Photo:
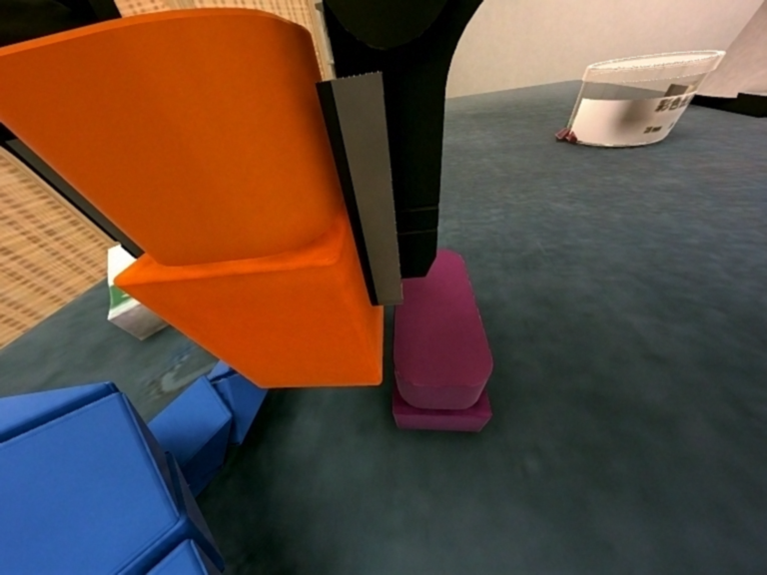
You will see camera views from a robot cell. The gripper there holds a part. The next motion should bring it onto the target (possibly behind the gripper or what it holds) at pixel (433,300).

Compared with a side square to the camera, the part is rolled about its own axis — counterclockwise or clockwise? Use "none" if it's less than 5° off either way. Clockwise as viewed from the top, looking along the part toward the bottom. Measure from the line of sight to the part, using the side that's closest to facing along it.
clockwise
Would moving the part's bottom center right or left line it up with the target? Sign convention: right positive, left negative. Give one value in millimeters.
32.2
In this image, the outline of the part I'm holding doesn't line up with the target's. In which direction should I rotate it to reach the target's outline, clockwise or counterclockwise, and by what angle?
Clockwise, 3°.
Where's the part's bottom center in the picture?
[338, 291]
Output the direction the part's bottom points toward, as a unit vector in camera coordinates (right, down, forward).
[0.14, 0.70, 0.70]
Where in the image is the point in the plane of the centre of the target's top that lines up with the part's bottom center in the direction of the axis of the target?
[345, 308]
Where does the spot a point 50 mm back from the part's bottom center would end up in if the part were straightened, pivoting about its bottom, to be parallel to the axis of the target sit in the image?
[265, 102]
